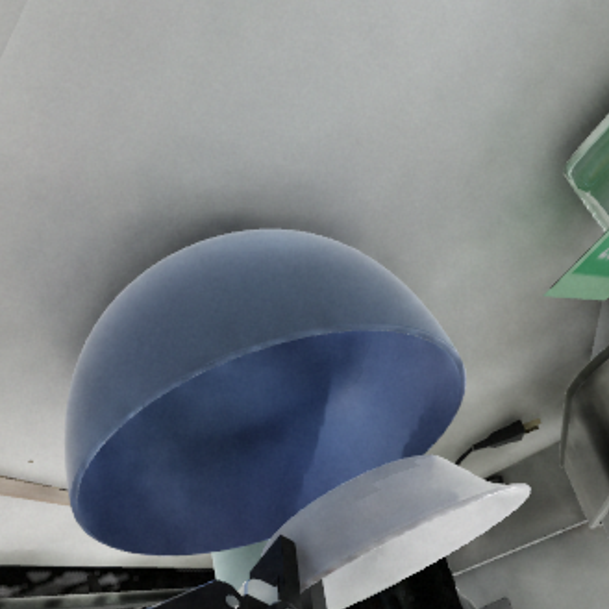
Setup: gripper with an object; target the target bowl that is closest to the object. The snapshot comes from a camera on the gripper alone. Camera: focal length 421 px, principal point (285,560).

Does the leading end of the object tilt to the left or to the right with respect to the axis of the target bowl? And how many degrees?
left, 6°
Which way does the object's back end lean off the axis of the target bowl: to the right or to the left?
right
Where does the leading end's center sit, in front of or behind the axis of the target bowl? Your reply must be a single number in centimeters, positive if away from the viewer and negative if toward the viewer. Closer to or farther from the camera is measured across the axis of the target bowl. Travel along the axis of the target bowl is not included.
2.13
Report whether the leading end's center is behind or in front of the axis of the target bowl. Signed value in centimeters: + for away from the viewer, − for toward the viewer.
2.13
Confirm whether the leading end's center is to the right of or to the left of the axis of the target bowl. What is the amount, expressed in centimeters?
right, 2.48 cm
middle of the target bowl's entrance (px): (277,478)
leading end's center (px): (349,515)
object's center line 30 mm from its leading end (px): (380,569)
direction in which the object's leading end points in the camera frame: [-0.43, -0.87, 0.25]
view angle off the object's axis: 74°
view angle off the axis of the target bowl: 66°
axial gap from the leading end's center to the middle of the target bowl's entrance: 2.25 cm
